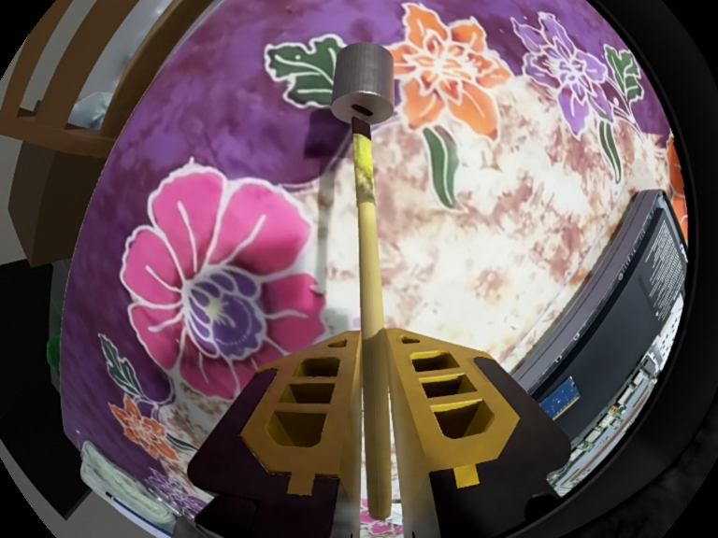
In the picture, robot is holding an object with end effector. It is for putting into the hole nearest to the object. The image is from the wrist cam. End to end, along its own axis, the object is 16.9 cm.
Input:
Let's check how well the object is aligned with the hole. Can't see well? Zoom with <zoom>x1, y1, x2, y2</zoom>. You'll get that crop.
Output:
<zoom>310, 100, 440, 230</zoom>
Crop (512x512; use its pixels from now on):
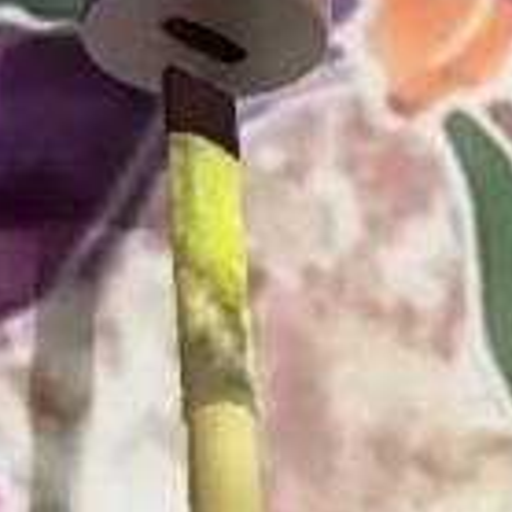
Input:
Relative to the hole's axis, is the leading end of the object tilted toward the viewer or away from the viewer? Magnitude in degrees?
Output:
Away, 8°
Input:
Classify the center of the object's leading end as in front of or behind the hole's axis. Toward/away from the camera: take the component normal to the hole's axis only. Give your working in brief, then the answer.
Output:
Leading end at (198, 80), hole at (204, 40)
Gap along the axis ≈ 1.6 mm
Pushed straight in, it lands at (198, 68)
Its miss has a component of 28.2 px away from the viewer
Scale that way ≈ 4.74 px/mm
Offset = 28.2 / 4.74 = 5.9 mm
Answer: Behind
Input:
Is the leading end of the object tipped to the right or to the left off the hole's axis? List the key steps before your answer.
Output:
Leading end at (198, 80)
30 mm back along its center line: (212, 313)
If it were straight, that would be at (184, 329)
The difference has a component of 27.0 px to the right
At about 9.98 px/mm, that's 27.0 / 9.98 = 2.7 mm
Its back end leans asin(2.7 / 30) = 5° that way, so its leading end points to the left
Answer: Left
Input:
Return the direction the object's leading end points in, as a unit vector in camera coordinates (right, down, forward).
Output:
[-0.05, -0.99, 0.16]
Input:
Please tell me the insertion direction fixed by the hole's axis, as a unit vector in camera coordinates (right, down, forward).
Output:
[0.05, -1.00, 0.01]
